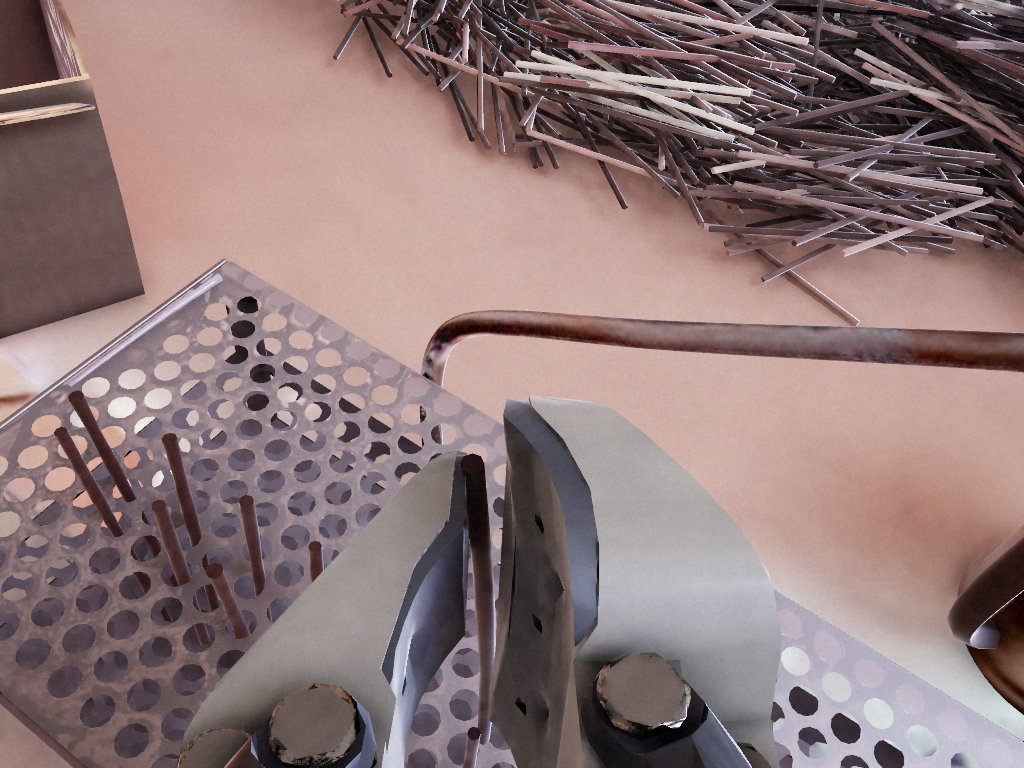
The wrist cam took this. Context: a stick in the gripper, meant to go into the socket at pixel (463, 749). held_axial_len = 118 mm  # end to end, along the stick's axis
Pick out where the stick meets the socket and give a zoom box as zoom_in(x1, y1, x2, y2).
zoom_in(420, 658, 530, 768)
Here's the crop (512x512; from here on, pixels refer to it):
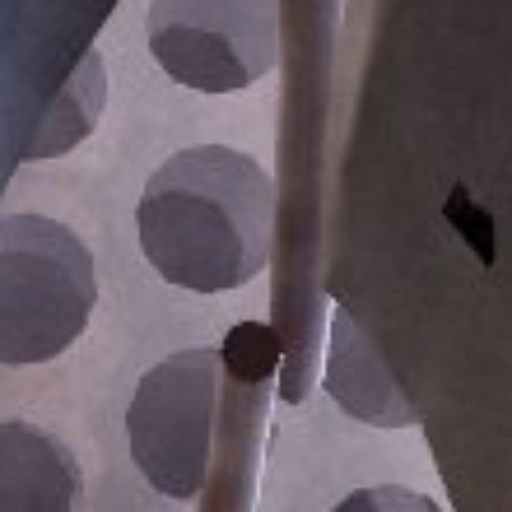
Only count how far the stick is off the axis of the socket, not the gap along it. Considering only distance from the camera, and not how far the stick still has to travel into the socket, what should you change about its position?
Move it farther from the camera
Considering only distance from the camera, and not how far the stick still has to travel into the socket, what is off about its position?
It is too close to the camera
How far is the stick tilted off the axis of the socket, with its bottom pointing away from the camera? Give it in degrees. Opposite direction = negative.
+1.4
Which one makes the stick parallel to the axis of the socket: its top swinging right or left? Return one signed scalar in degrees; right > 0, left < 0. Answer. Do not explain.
+4.9
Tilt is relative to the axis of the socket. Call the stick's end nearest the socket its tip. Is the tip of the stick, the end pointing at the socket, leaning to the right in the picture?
Yes
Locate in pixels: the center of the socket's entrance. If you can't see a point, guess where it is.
(202, 424)
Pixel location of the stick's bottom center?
(294, 375)
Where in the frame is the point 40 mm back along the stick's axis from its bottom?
(283, 94)
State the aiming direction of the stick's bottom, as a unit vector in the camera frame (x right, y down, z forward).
[-0.01, 0.61, 0.79]
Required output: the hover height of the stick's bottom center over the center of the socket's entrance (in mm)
14.9 mm
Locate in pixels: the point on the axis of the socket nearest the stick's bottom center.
(219, 337)
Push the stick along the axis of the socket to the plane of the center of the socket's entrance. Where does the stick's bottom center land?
(273, 460)
